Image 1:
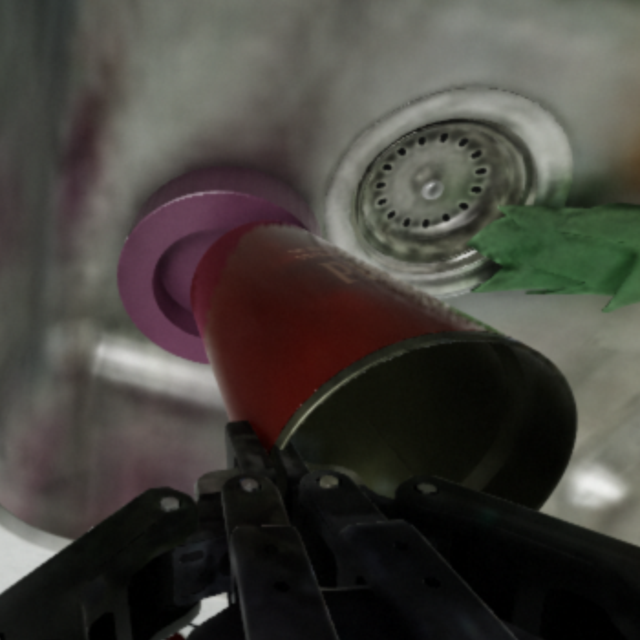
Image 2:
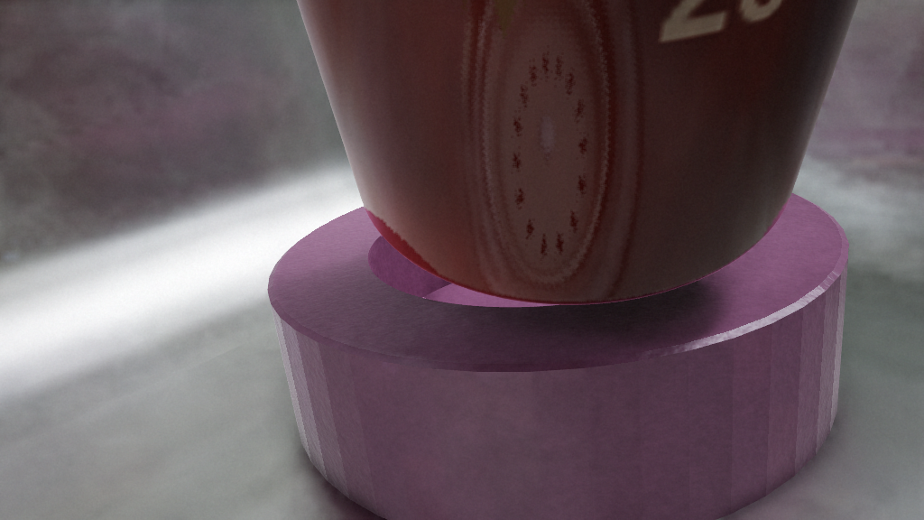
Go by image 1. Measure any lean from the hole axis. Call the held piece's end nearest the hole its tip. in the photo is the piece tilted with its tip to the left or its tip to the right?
left
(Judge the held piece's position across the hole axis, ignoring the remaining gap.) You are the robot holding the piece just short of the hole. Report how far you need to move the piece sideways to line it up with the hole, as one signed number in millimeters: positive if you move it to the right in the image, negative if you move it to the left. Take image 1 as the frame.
-20 mm
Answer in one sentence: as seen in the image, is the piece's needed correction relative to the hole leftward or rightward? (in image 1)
Its needed correction is leftward.
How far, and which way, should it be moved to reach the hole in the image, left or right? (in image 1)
20 mm left
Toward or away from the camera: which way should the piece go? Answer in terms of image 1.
Away from the camera
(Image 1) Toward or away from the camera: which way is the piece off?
Toward the camera
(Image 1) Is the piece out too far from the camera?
No
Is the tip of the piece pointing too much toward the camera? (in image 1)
No
